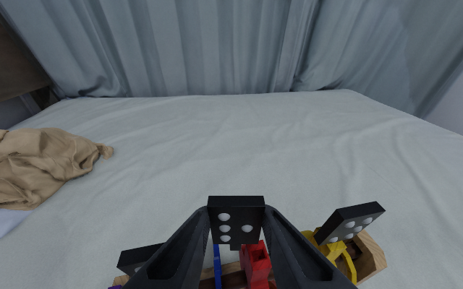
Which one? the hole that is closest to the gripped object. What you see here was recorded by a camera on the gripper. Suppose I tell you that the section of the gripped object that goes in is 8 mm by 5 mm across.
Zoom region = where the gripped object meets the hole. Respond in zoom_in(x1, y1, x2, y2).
zoom_in(190, 179, 300, 289)
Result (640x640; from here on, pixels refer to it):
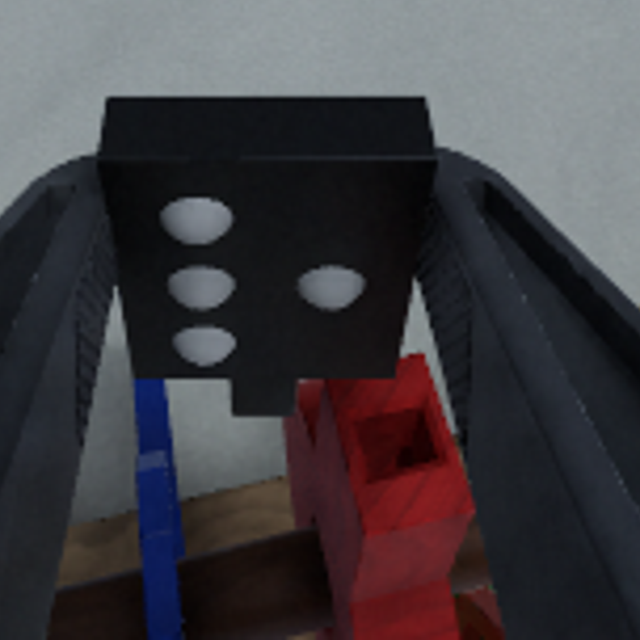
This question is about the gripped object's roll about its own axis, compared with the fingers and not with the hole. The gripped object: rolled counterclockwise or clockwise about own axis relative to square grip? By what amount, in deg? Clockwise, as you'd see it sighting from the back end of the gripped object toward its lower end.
0°
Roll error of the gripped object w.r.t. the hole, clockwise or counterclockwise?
Clockwise
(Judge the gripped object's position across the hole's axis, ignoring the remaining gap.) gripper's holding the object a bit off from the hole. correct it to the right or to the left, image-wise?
to the right
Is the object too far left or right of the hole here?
left
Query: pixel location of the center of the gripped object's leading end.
[262, 403]
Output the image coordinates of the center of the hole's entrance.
[396, 437]
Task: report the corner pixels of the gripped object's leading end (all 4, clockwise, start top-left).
[235, 386], [289, 386], [291, 421], [234, 421]
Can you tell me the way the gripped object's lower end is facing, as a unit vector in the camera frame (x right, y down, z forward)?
[0.01, 0.82, 0.57]
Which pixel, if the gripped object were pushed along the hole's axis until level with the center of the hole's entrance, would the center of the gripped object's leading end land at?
[262, 414]
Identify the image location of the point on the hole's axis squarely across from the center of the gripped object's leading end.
[398, 426]
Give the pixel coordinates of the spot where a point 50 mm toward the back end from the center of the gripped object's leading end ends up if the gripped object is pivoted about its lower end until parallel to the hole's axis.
[271, 174]
